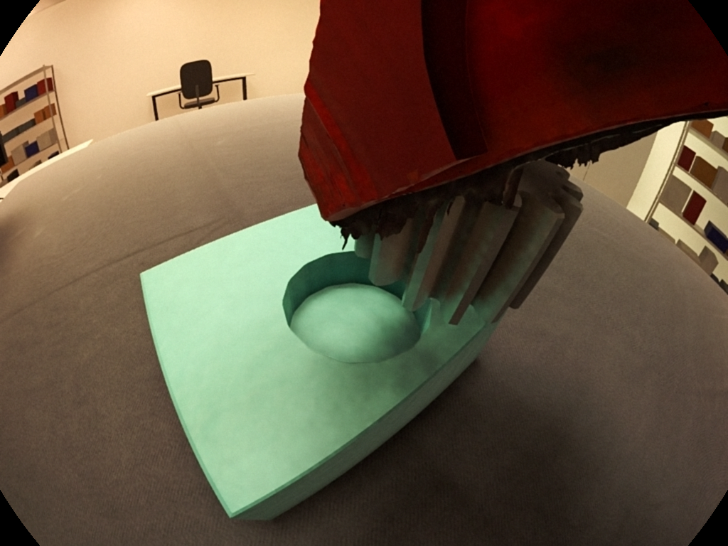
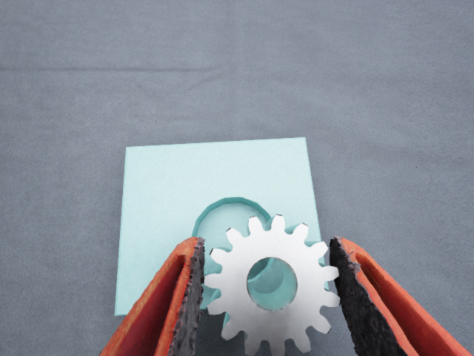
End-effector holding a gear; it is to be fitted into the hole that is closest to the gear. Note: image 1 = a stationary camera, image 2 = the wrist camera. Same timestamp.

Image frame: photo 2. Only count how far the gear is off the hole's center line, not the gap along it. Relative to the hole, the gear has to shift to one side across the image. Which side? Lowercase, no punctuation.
left

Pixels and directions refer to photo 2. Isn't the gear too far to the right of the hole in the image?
Yes

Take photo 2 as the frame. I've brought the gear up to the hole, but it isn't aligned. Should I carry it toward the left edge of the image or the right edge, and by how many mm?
The left edge, 12.1 mm

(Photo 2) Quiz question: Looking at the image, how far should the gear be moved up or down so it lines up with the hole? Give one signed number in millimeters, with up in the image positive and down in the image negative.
+15.4 mm

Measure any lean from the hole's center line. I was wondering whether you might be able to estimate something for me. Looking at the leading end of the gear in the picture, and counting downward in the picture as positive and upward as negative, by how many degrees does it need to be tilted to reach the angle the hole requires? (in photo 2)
+4°
